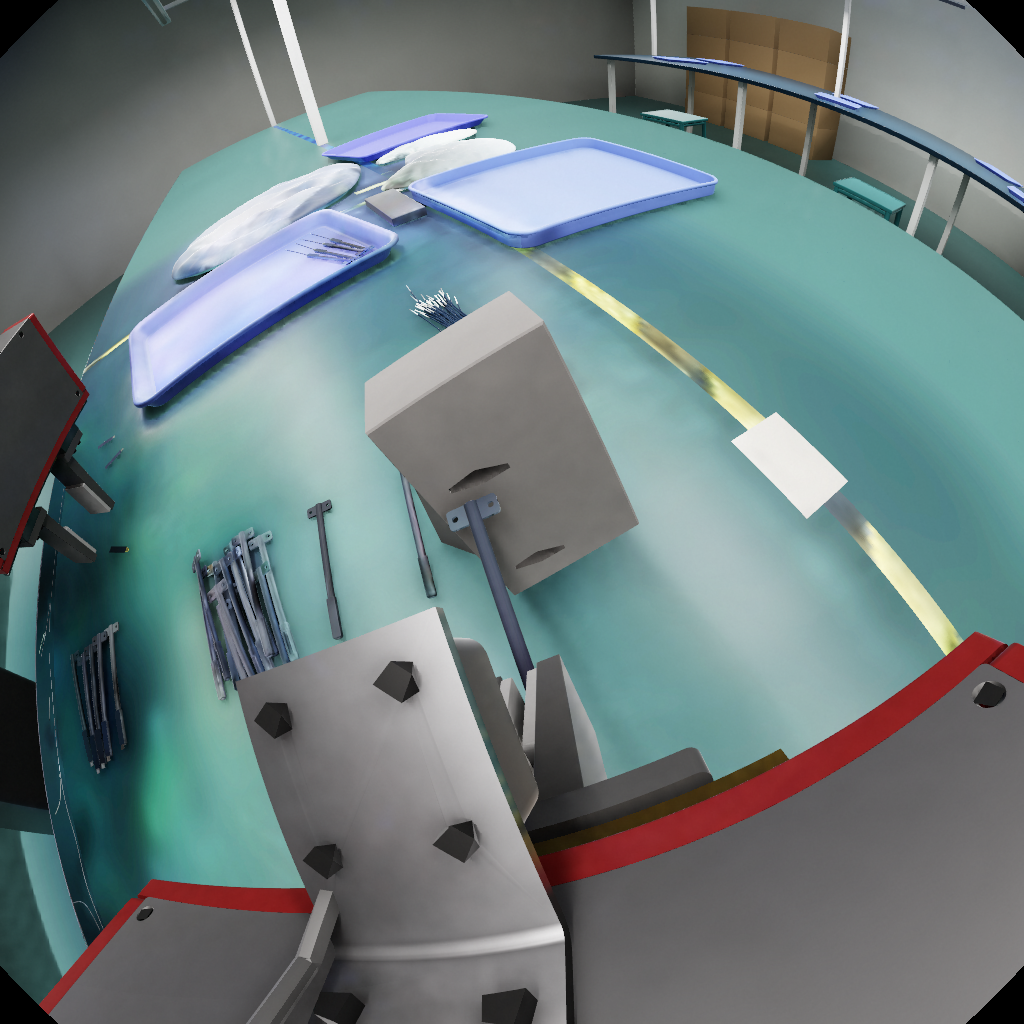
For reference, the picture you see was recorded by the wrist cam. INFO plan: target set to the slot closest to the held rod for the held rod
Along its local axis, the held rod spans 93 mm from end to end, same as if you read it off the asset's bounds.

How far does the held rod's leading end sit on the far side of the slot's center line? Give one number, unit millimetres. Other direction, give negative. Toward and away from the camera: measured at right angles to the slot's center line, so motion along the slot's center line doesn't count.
7

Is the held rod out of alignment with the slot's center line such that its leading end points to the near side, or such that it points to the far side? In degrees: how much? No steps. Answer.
near side, 21 degrees

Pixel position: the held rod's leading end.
(469, 502)

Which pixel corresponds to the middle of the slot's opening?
(478, 477)

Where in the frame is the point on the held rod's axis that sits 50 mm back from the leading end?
(517, 644)

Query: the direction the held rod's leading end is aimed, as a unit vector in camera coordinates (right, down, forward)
[-0.32, -0.84, 0.45]

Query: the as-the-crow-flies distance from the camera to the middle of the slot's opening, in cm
15.5 cm

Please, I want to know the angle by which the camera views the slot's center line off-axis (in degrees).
37 degrees

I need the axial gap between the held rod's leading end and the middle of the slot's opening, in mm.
2 mm

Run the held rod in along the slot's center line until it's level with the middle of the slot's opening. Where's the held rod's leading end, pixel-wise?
(468, 498)
